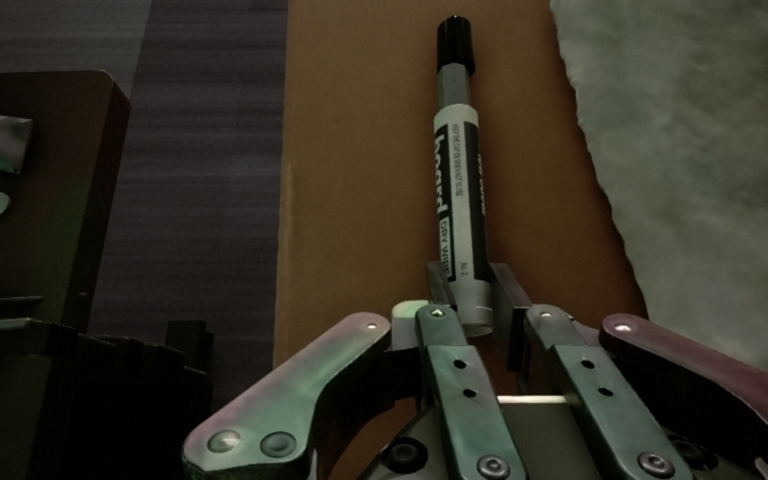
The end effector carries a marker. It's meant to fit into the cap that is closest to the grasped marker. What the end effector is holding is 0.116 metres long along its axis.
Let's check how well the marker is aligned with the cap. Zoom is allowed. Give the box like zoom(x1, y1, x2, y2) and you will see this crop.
zoom(400, 30, 520, 150)
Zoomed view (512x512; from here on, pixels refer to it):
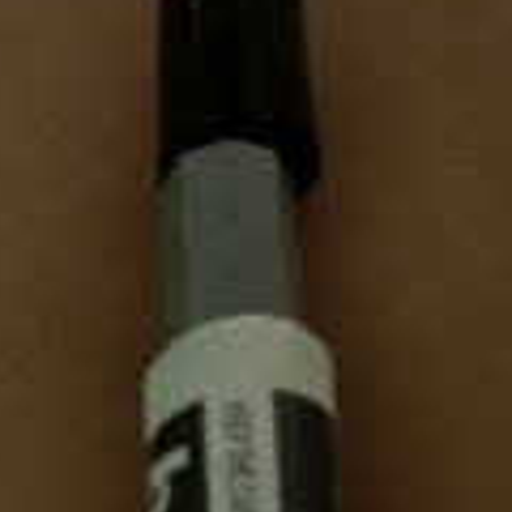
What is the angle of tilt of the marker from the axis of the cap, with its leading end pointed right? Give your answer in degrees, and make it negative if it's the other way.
0
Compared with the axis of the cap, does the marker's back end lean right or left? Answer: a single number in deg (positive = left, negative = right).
0
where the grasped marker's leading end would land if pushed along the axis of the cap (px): (224, 161)
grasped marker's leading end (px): (225, 186)
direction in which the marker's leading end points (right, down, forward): [0.01, -0.91, 0.40]
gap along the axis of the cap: 3.3 mm
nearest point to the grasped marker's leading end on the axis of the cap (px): (241, 199)
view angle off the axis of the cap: 48°
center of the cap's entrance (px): (239, 174)
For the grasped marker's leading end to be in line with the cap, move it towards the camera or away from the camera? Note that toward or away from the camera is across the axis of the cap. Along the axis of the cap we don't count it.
away
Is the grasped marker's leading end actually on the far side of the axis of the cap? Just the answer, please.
no
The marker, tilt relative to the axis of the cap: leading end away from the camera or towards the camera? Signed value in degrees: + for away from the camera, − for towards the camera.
2
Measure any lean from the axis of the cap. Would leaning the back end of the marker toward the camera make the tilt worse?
Yes
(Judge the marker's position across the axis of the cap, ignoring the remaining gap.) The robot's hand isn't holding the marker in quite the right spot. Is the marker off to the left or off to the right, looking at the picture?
It's off to the left.
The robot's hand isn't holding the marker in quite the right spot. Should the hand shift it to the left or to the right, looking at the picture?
It should shift it to the right.
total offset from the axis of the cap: 2.7 mm
